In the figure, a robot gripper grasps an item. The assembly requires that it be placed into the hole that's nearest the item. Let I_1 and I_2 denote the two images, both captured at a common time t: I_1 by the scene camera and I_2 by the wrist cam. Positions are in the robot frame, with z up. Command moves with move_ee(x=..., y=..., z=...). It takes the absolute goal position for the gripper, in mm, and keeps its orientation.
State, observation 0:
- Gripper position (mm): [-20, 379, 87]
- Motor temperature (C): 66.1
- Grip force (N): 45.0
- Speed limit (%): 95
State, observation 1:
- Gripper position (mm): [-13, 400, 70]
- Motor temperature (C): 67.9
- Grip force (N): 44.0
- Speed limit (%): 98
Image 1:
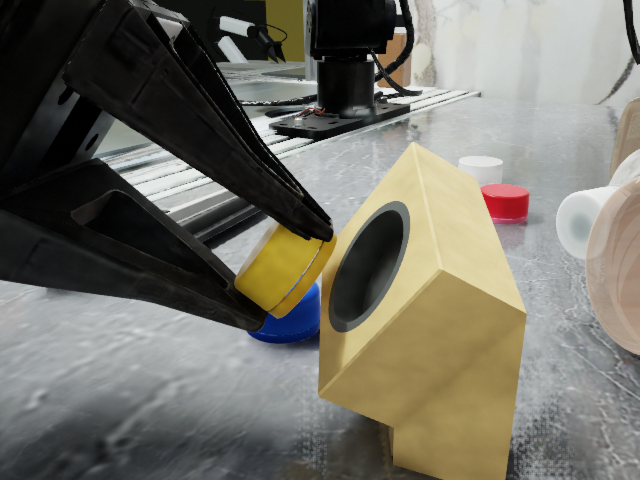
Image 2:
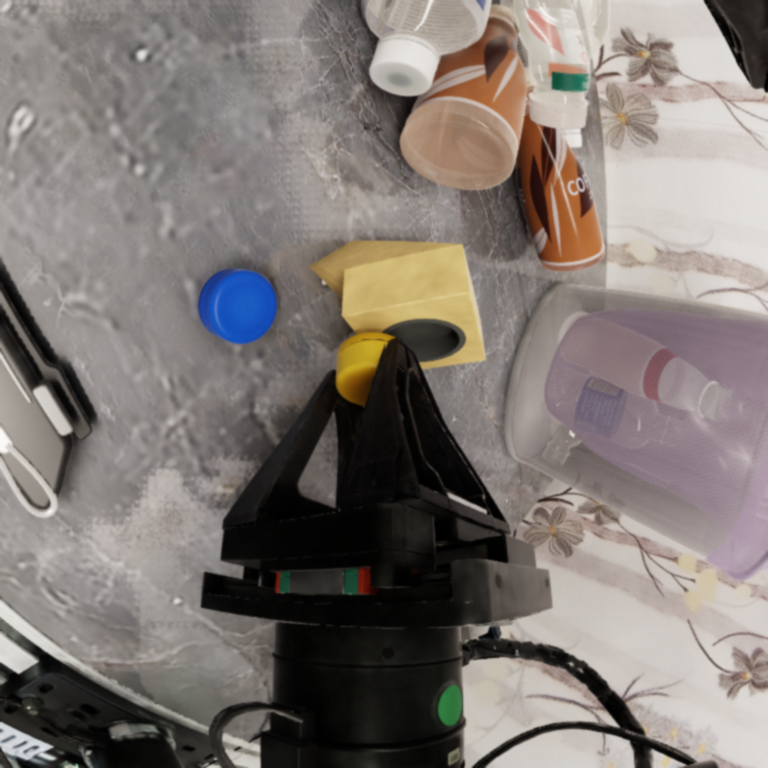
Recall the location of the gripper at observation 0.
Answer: [-20, 379, 87]
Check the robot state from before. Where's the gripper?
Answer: [-13, 400, 70]
